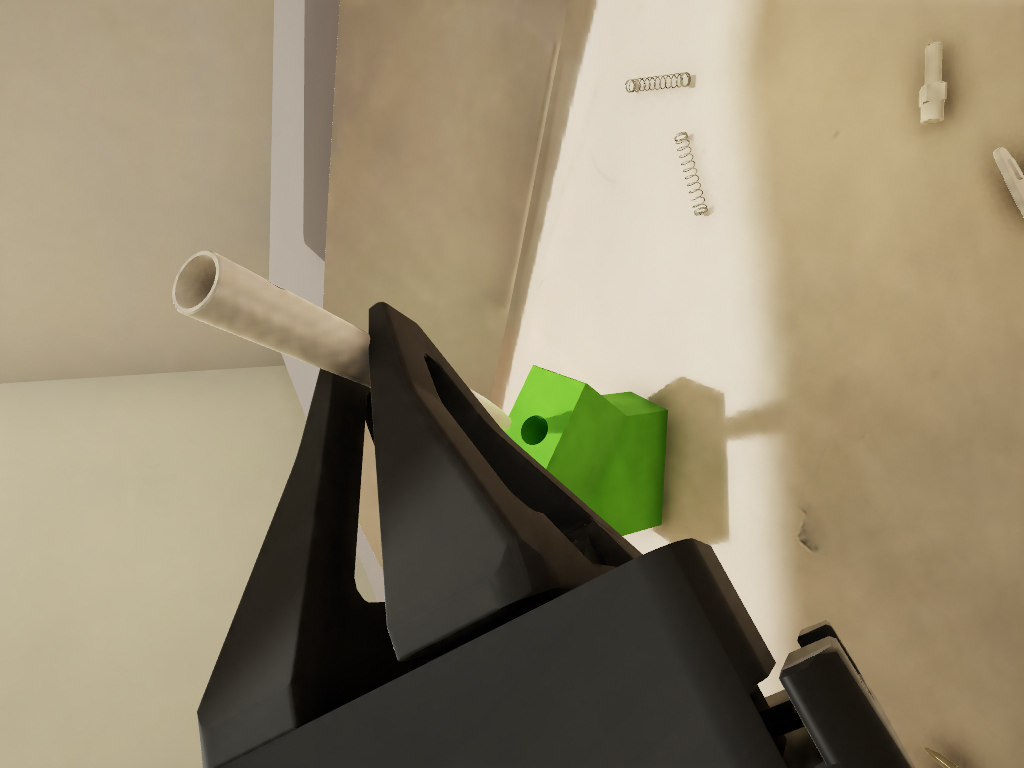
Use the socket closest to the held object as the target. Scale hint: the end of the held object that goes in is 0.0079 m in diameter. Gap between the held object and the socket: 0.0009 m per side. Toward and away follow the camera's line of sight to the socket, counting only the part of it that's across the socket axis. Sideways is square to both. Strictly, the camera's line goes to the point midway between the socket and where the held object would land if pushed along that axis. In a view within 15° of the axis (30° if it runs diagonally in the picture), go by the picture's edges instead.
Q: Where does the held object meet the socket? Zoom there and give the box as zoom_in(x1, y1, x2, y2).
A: zoom_in(460, 380, 560, 480)
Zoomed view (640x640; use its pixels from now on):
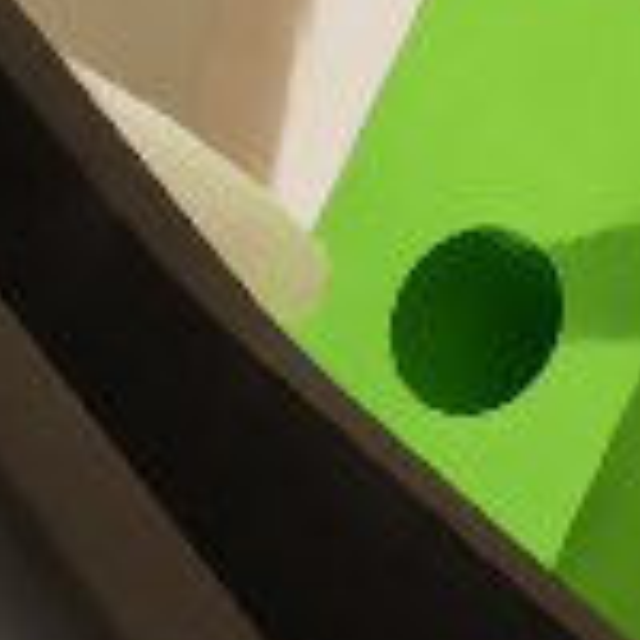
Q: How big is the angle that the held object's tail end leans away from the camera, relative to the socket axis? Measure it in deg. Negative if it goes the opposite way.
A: -8
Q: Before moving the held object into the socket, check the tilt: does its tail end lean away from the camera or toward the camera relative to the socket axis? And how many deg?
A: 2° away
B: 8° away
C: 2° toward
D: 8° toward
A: D
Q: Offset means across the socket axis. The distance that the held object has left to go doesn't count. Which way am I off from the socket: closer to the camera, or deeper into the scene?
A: Deeper into the scene.
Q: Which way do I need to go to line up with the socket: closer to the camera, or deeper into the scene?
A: Closer to the camera.
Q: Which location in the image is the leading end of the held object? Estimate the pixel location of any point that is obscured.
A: (289, 277)
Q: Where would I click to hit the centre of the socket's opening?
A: (475, 320)
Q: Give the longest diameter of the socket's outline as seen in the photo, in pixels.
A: 198 px
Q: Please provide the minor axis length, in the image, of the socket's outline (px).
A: 165 px
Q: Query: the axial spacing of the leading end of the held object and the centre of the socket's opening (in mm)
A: 10 mm
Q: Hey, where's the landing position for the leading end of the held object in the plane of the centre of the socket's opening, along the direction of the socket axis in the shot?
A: (393, 333)
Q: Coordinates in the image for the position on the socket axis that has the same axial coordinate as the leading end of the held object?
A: (373, 263)
